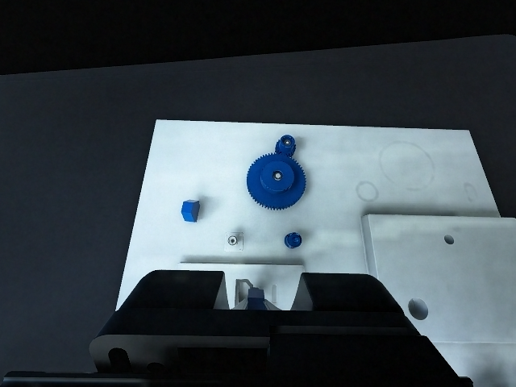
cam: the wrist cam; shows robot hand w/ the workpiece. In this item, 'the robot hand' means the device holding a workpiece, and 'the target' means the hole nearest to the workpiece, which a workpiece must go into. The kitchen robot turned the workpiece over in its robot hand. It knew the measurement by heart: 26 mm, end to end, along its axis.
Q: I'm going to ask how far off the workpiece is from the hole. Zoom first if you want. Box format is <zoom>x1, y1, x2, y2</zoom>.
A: <zoom>180, 250, 280, 350</zoom>
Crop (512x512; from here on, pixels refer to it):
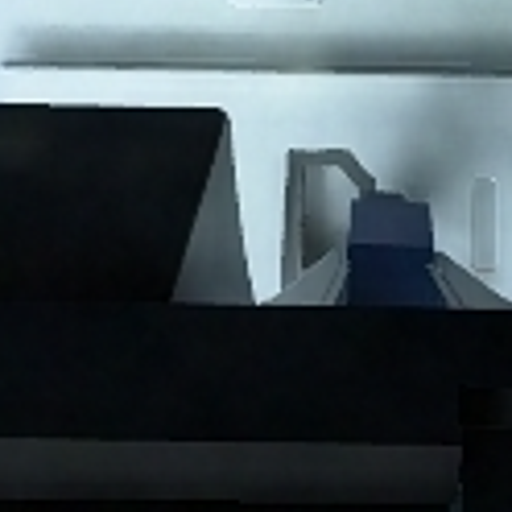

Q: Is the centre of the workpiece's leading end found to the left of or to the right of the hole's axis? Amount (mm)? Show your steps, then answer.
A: Leading end at (386, 245), hole at (327, 224)
Gap along the axis ≈ 8.5 mm
Pushed straight in, it lands at (385, 234)
Its miss has a component of 58.2 px to the right
Scale that way ≈ 5.85 px/mm
Offset = 58.2 / 5.85 = 9.9 mm
Answer: right, 9.9 mm

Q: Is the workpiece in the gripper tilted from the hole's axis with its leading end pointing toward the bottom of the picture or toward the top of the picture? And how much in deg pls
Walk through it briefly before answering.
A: Leading end at (386, 245)
10 mm back along its center line: (386, 272)
If it were straight, that would be at (386, 259)
The difference has a component of 13.2 px toward the bottom of the picture
At about 7.36 px/mm, that's 13.2 / 7.36 = 1.8 mm
Its rear end leans asin(1.8 / 10) = 10° that way, so its leading end points toward the top of the picture
Answer: up, 10°

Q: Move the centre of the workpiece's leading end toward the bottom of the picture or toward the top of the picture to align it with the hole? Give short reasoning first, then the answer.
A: Leading end at (386, 245), hole at (327, 224)
Gap along the axis ≈ 8.5 mm
Pushed straight in, it lands at (385, 234)
Its miss has a component of 10.3 px toward the bottom of the picture
Scale that way ≈ 6.51 px/mm
Offset = 10.3 / 6.51 = 1.6 mm
Answer: up

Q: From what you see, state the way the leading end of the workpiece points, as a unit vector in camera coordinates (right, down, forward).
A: [-0.02, 0.12, 0.99]

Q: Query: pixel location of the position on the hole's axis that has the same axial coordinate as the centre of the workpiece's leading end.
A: (325, 234)
